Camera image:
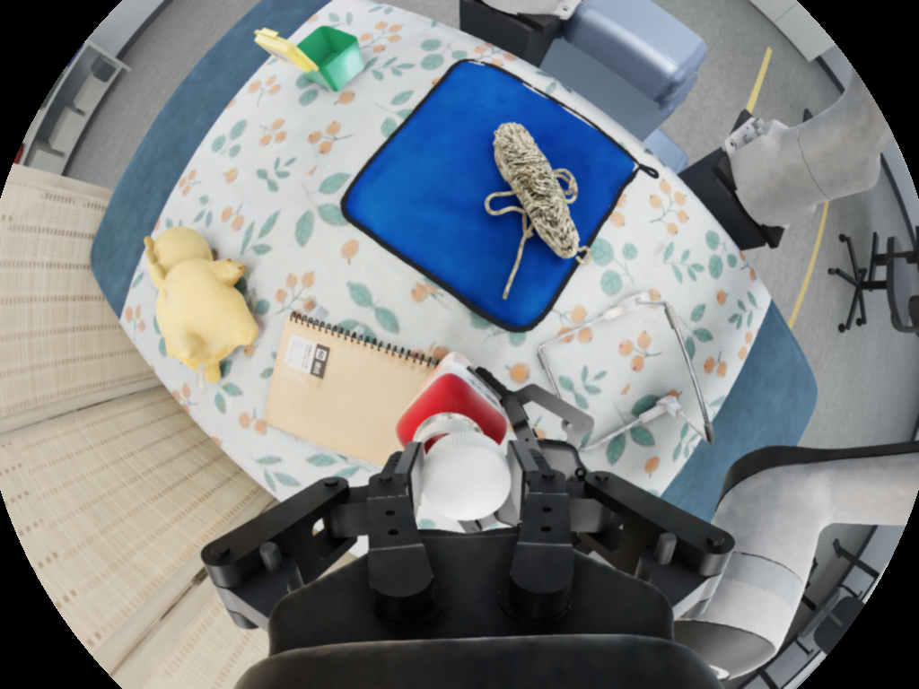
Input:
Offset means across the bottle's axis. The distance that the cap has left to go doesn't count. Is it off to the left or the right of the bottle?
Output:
right
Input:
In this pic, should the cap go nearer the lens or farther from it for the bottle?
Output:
Nearer
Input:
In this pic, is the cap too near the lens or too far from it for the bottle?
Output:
Too far
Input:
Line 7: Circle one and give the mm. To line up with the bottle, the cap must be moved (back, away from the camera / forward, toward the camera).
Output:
Forward, toward the camera, 3 mm
